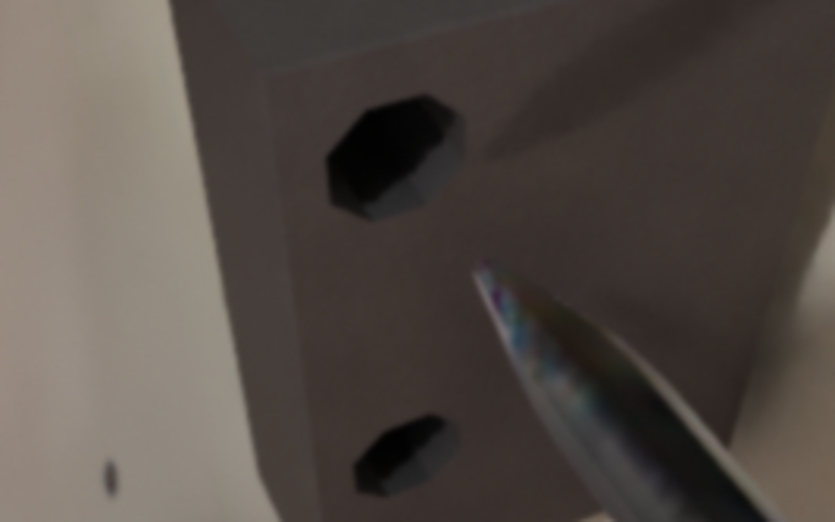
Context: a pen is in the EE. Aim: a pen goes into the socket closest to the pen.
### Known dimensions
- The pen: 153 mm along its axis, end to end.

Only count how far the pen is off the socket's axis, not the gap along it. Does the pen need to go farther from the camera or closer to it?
Closer to the camera, by 4 mm.
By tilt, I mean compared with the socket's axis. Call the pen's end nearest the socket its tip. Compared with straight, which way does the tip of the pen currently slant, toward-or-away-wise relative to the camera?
Away from the camera
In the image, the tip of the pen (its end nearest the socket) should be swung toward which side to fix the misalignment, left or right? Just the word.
right
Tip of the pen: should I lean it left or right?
Right.
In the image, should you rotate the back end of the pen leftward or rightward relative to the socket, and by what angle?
Leftward, 4.0°
